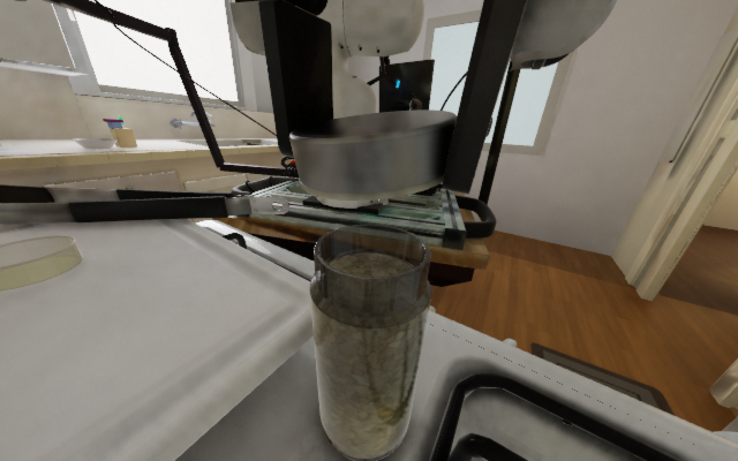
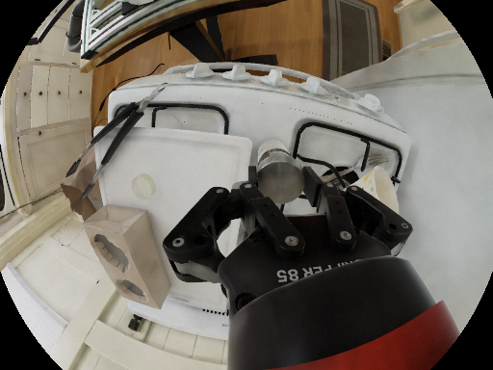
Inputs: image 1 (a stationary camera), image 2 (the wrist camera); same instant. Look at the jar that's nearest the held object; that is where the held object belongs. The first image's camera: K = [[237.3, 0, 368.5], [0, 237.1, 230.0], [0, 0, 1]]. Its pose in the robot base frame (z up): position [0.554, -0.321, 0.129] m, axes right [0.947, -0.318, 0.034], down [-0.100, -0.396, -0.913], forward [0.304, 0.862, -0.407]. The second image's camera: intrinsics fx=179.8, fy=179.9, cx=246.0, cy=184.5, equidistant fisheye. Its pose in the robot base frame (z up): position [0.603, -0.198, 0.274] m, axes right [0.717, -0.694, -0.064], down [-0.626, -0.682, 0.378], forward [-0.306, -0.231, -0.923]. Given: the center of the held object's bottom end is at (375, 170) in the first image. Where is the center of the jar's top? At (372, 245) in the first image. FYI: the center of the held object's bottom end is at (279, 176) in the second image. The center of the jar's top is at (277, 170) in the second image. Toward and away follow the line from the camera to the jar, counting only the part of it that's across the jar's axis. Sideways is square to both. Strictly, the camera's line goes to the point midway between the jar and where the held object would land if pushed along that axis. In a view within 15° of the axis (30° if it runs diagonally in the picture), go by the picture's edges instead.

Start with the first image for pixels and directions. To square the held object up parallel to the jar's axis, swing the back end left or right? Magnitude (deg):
7.7 degrees right
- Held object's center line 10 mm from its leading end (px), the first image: (372, 135)
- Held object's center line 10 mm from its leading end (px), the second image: (279, 182)
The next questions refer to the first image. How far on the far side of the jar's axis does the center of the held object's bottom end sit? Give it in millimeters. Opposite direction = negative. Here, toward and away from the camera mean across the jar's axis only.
2.4
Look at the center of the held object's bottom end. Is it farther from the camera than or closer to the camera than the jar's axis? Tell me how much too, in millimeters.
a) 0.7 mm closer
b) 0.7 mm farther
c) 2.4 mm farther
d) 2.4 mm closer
c
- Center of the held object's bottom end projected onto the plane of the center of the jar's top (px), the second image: (277, 168)
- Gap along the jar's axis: 24.5 mm
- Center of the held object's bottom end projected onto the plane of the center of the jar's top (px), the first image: (372, 242)
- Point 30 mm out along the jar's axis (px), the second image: (281, 180)
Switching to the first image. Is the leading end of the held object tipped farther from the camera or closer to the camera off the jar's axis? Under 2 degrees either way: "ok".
Farther
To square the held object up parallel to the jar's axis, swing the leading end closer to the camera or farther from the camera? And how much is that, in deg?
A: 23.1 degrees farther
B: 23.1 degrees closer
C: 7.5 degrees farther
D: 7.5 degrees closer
D
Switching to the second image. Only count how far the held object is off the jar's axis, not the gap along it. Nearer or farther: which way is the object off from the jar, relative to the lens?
Nearer
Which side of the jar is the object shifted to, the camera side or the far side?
The camera side, 2.3 mm.
